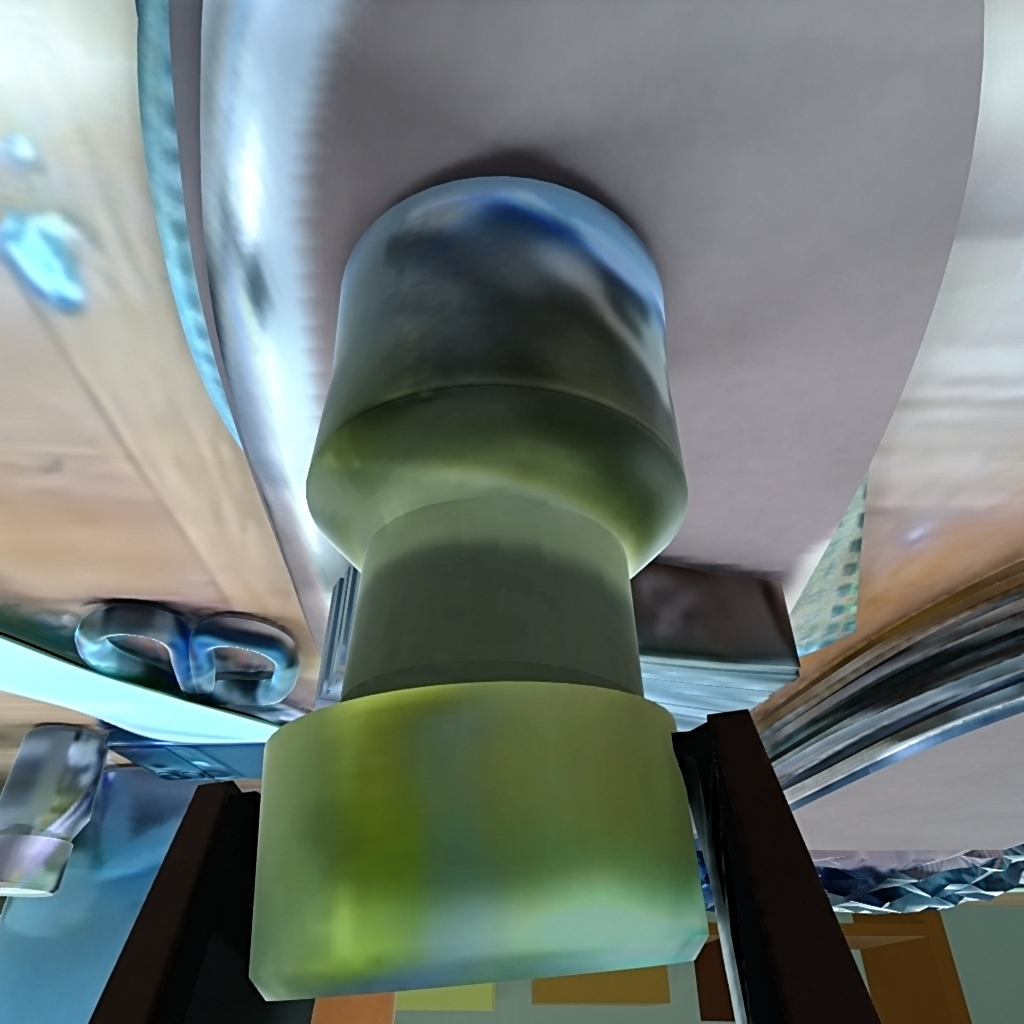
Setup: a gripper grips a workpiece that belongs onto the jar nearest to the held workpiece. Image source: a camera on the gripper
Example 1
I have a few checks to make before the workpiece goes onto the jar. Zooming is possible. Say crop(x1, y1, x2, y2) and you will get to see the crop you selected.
crop(120, 414, 730, 1024)
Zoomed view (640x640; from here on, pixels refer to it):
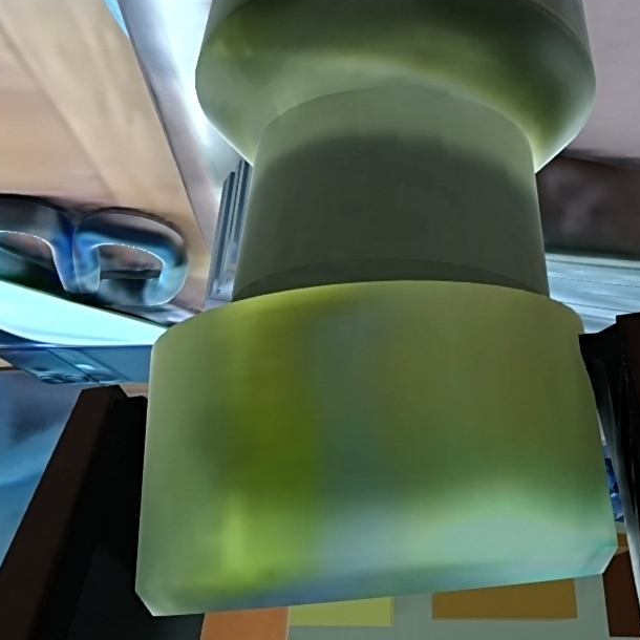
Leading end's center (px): (373, 352)
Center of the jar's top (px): (391, 321)
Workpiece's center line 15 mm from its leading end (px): (381, 501)
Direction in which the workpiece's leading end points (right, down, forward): [-0.08, -0.85, 0.52]
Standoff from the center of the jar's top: 5.2 mm
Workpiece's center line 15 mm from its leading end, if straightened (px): (369, 501)
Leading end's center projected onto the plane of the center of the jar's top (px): (375, 306)
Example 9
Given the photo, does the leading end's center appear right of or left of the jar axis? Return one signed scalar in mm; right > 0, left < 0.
-1.9
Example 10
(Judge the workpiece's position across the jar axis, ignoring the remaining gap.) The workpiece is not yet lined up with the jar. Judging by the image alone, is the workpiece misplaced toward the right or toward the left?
Toward the left
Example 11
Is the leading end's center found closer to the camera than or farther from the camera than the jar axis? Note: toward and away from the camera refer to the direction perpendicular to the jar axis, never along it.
Closer
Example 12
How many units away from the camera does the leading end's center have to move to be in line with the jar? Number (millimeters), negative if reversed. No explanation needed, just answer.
4.9
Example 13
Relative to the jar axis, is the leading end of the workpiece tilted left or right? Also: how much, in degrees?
4.9 degrees left
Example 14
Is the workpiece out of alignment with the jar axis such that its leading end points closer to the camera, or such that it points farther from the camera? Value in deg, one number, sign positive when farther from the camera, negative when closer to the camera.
-2.9
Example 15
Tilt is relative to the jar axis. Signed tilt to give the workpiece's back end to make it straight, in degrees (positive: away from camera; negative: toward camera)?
-2.9°
